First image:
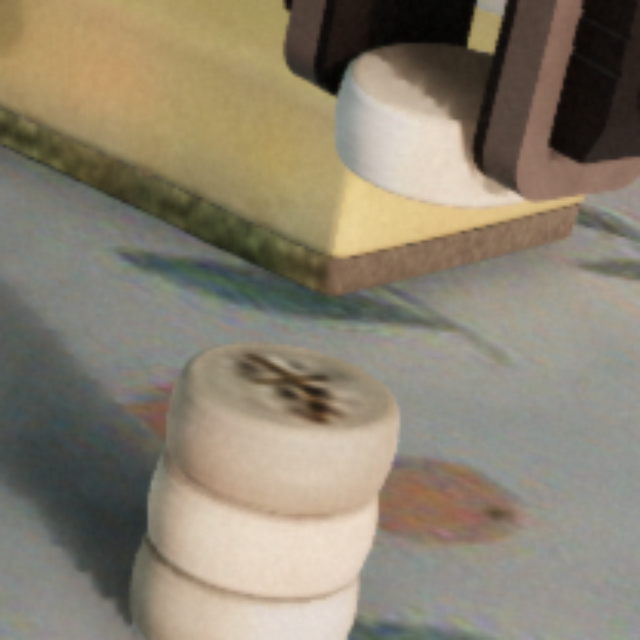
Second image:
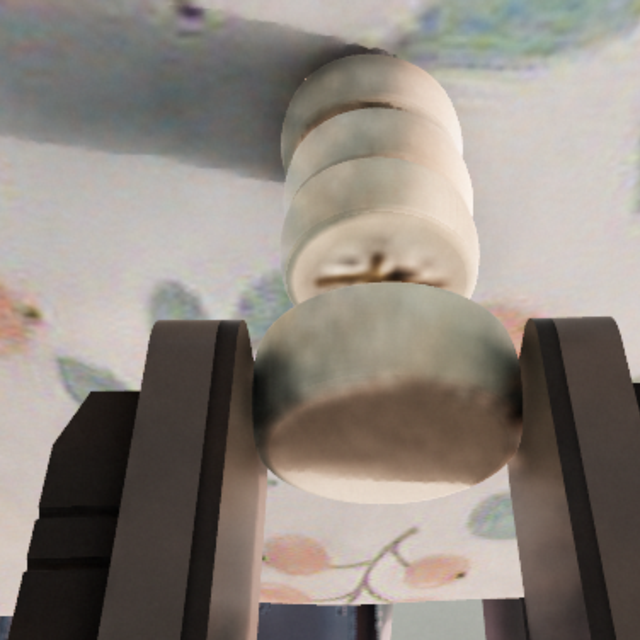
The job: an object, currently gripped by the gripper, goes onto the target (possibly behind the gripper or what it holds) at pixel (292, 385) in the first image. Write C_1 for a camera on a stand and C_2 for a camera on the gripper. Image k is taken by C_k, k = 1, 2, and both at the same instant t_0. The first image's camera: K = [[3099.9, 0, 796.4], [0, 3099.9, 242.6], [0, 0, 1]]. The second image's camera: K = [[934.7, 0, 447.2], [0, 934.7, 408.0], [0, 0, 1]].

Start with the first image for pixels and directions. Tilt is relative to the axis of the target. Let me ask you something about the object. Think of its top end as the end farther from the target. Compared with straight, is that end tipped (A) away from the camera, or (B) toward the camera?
B
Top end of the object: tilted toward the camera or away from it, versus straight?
Toward
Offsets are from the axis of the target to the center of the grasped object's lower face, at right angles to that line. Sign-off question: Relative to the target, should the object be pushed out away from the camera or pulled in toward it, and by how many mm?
In toward the camera, 12 mm
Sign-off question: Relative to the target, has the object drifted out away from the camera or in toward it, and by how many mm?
Out away from the camera, 12 mm
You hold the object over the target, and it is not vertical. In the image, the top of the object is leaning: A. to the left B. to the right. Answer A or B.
A
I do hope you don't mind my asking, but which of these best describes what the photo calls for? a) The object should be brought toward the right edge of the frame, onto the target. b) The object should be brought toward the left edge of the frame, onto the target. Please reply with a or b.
b
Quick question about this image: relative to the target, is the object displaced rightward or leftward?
It's displaced rightward.
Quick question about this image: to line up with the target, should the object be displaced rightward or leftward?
It should be displaced leftward.
